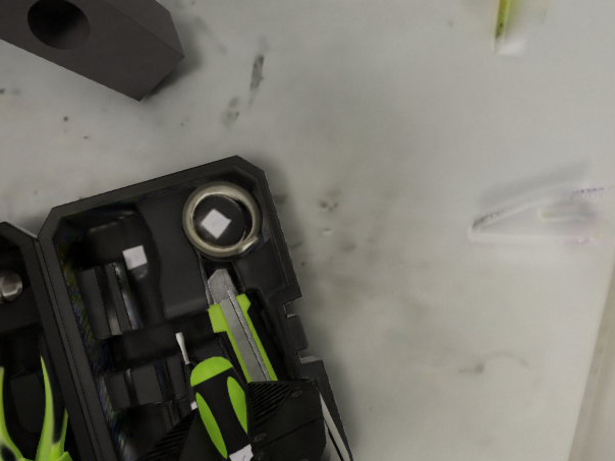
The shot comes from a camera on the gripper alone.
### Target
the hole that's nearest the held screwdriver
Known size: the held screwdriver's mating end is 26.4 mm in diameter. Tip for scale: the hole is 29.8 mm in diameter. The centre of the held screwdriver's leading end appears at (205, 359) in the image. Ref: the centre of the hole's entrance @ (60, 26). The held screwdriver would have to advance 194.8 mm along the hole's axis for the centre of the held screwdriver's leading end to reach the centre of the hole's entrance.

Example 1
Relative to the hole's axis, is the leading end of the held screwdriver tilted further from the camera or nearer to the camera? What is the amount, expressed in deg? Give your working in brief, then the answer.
If it were straight, the held screwdriver would be seen about 97° from end-on
It's seen about 87° from end-on
Its tail end leans 97 - 87 = 10° nearer to the camera, so its leading end points further from the camera
Answer: further, 10 deg
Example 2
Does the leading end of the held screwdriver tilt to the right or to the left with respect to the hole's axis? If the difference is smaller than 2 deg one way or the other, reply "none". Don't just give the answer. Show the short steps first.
Leading end at (205, 359)
30 mm back along its center line: (228, 413)
If it were straight, that would be at (223, 413)
The difference has a component of 4.5 px to the right
At about 1.96 px/mm, that's 4.5 / 1.96 = 2.3 mm
Its tail end leans asin(2.3 / 30) = 4° that way, so its leading end points to the left
Answer: left
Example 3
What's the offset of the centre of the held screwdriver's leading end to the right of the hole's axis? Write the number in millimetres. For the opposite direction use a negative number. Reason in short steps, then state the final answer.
Leading end at (205, 359), hole at (60, 26)
Gap along the axis ≈ 194.8 mm
Pushed straight in, it lands at (90, 19)
Its miss has a component of 31.2 px to the right
Scale that way ≈ 1.97 px/mm
Offset = 31.2 / 1.97 = 15.8 mm
Answer: 15.8
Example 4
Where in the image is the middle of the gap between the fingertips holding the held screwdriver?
(232, 419)
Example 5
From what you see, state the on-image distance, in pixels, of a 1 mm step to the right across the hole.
2.0
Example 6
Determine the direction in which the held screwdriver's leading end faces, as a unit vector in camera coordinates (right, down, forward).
[-0.43, -0.89, 0.17]
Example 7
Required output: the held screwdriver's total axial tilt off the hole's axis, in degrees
11 deg
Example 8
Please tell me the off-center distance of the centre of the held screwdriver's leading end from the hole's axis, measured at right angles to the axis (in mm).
16.0 mm
